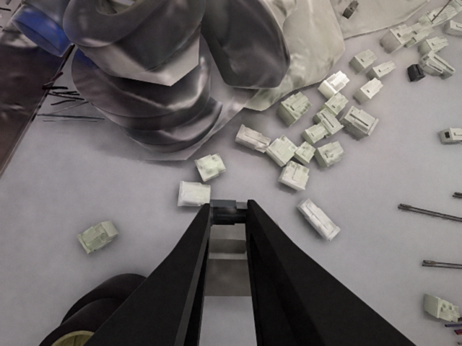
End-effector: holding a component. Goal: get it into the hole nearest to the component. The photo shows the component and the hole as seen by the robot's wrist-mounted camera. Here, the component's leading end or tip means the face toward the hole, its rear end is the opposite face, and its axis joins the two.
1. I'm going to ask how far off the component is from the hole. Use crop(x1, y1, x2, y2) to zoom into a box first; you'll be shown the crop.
crop(180, 170, 280, 270)
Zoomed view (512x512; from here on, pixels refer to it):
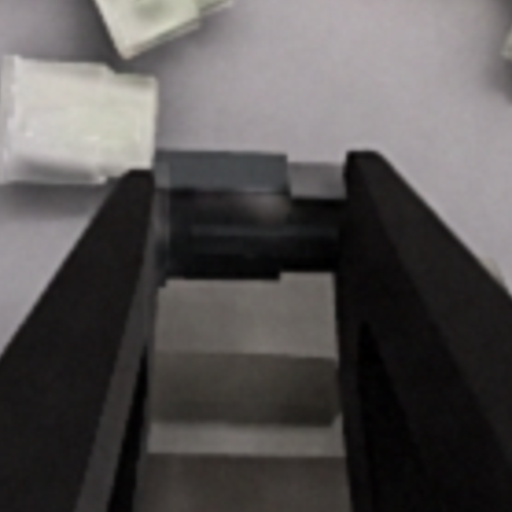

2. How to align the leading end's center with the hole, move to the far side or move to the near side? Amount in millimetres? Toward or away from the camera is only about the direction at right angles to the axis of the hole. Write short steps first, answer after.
Leading end at [245, 265], hole at [238, 387]
Gap along the axis ≈ 15.7 mm
Pushed straight in, it lands at [237, 384]
Its miss has a component of 3.0 px to the far side
Scale that way ≈ 7.3 px/mm
Offset = 3.0 / 7.3 = 0.4 mm
Final answer: 0.4 mm to the near side

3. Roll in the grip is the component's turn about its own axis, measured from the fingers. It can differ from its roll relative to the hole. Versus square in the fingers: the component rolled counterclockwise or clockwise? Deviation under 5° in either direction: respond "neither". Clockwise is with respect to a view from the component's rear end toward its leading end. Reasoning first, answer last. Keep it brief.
Across its leading end, its midline runs from [149, 262] to [340, 267]
Square in the fingers, that would run from [149, 262] to [340, 267]
So it's rolled about 0°
Final answer: neither

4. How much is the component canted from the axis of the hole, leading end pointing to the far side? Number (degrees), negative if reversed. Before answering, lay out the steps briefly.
If it were straight, the component would be seen about 52° from end-on
It's seen about 45° from end-on
Its rear end leans 52 - 45 = 7° to the near side, so its leading end points to the far side
Final answer: 7

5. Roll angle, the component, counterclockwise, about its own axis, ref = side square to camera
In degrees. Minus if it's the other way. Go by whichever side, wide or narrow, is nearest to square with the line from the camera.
5

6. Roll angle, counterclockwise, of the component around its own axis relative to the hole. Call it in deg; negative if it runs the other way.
1

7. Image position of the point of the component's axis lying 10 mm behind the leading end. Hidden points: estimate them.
[252, 188]

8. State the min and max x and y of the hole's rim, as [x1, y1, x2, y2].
[128, 350, 347, 427]

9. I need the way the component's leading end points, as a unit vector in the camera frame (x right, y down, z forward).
[-0.08, 0.88, 0.47]

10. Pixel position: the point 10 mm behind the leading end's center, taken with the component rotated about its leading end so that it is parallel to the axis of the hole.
[251, 180]

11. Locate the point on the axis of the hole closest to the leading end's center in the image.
[246, 267]
